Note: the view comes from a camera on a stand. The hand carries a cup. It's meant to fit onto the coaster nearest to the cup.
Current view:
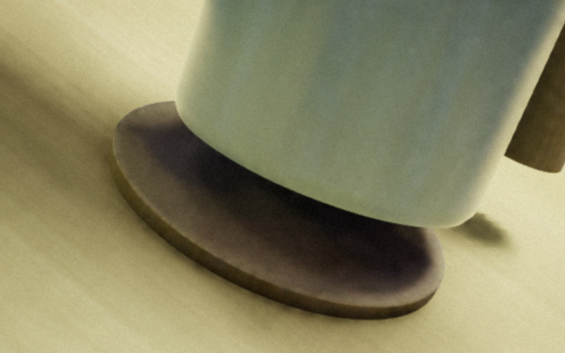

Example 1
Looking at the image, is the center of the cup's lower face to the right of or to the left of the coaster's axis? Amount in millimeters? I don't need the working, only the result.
right, 5.0 mm
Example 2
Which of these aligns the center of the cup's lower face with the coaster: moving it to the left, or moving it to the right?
left
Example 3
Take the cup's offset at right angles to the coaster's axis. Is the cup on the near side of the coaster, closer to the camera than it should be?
No
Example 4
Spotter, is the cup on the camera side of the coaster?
No
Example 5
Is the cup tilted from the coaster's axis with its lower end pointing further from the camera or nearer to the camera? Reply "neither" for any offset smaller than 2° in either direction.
nearer
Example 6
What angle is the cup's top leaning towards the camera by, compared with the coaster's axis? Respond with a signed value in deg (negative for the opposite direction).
-8
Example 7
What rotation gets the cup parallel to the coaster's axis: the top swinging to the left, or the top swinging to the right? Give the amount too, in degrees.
right, 4°
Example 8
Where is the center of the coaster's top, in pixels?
(284, 193)
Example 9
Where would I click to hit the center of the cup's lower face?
(324, 155)
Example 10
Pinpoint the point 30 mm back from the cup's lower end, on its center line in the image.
(369, 42)
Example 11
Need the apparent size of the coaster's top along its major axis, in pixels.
362 px
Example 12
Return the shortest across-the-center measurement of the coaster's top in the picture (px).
151 px
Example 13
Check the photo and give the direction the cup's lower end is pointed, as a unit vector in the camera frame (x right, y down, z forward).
[-0.35, 0.89, 0.31]
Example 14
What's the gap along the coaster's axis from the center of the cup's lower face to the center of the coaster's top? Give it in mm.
13.1 mm
